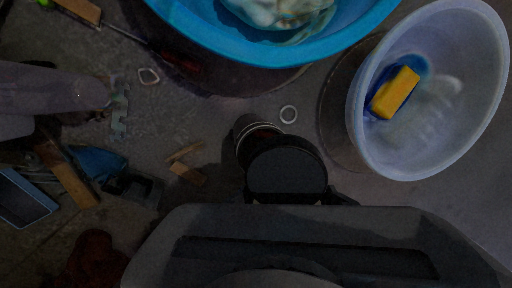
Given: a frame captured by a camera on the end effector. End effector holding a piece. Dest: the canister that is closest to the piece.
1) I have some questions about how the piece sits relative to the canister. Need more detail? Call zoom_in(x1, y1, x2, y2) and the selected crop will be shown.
zoom_in(200, 110, 330, 240)
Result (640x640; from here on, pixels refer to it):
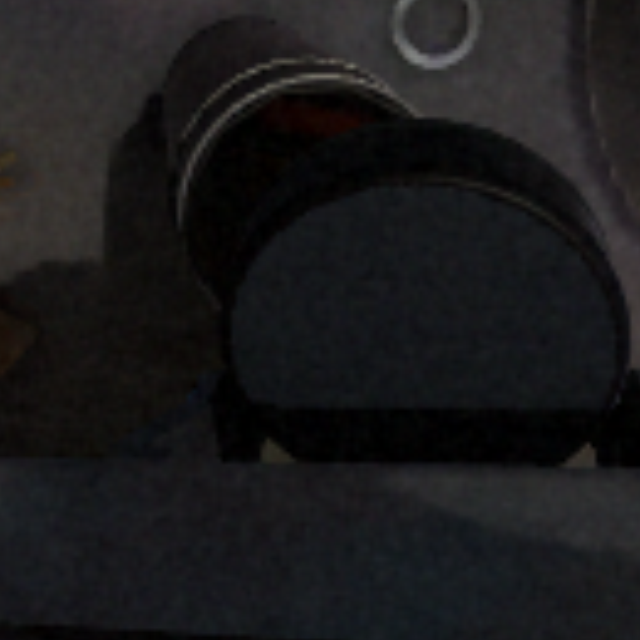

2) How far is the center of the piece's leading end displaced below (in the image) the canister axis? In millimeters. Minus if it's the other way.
1.7

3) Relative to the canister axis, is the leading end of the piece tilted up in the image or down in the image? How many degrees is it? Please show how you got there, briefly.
Leading end at (415, 290)
20 mm back along its center line: (415, 343)
If it were straight, that would be at (448, 331)
The difference has a component of 12.7 px down in the image
At about 4.49 px/mm, that's 12.7 / 4.49 = 2.8 mm
Its rear end leans asin(2.8 / 20) = 8° that way, so its leading end points up in the image
So: Up, 8°

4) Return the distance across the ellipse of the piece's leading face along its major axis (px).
376 px

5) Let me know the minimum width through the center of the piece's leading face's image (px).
315 px

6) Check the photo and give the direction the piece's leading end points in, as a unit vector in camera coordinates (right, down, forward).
[0.16, -0.40, 0.90]

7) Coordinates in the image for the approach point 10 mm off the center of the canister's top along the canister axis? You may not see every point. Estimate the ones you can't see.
(326, 227)

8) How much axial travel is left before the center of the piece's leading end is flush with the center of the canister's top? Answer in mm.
Can't tell exactly at this size: roughly 29 to 52 mm. A closer look would settle it.

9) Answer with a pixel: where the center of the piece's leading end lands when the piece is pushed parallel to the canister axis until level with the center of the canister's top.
(359, 218)
